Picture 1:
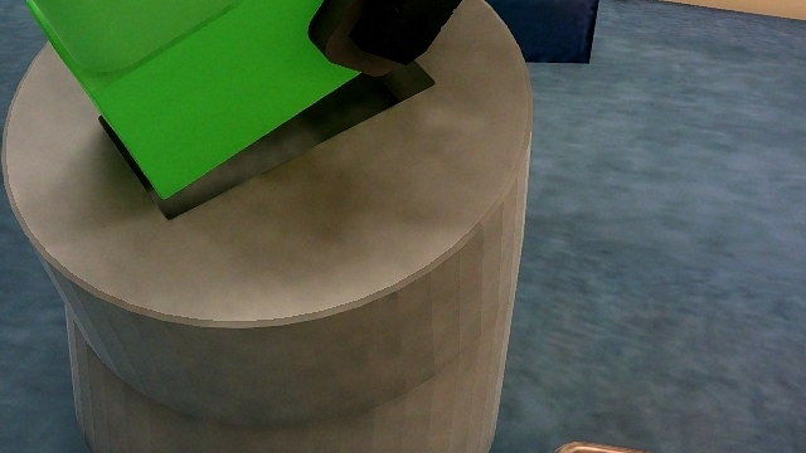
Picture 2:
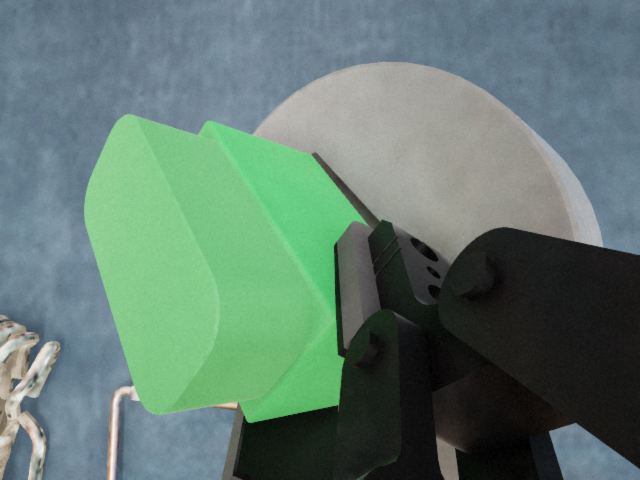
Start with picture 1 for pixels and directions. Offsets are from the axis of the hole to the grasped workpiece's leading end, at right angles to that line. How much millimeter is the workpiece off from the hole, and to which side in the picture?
2.0 mm to the left
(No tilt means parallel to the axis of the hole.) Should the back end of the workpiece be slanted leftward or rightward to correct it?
It should be slanted rightward.
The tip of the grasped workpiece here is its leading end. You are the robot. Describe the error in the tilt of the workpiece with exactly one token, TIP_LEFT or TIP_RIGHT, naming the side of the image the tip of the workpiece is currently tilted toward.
TIP_RIGHT
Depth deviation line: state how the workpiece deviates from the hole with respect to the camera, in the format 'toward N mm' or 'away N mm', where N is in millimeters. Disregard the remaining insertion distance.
away 1.2 mm
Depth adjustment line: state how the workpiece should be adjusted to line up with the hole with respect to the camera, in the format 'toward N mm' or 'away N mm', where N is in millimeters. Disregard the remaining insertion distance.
toward 1.2 mm
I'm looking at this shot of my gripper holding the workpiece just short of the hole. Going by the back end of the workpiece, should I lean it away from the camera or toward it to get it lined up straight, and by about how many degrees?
Away from the camera, 4°
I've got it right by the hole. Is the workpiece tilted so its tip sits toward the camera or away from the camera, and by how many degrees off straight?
Tip away from the camera, 4°
